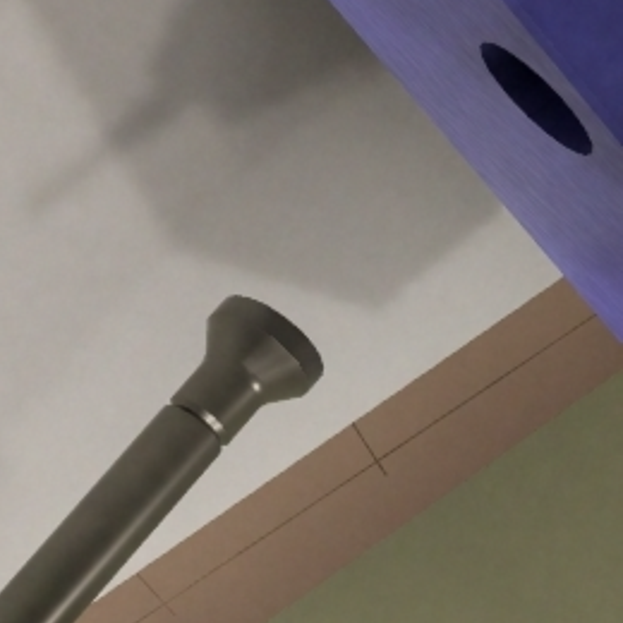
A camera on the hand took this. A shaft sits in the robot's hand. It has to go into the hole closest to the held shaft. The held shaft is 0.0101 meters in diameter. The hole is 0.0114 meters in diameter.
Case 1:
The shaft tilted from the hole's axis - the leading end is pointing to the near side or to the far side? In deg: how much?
23.9 degrees to the far side
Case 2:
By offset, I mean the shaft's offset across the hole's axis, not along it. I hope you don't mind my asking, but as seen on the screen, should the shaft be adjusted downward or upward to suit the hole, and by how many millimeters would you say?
Upward, 1.1 mm
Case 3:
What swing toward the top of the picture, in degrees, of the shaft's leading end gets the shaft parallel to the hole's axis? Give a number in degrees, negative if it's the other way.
-8.4
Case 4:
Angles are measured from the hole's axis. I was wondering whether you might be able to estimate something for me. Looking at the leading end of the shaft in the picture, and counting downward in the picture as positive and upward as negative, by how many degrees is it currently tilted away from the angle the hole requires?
-8.4°
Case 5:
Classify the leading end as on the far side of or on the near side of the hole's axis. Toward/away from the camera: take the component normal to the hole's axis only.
far side
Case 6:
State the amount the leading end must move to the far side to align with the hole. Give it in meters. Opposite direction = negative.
-0.0051
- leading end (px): (275, 333)
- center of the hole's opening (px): (535, 98)
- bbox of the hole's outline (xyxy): [480, 41, 592, 155]
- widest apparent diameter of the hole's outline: 155 px
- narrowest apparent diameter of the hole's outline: 38 px
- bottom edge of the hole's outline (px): (590, 155)
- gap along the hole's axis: 0.0253 m
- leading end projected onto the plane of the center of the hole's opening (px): (532, 119)
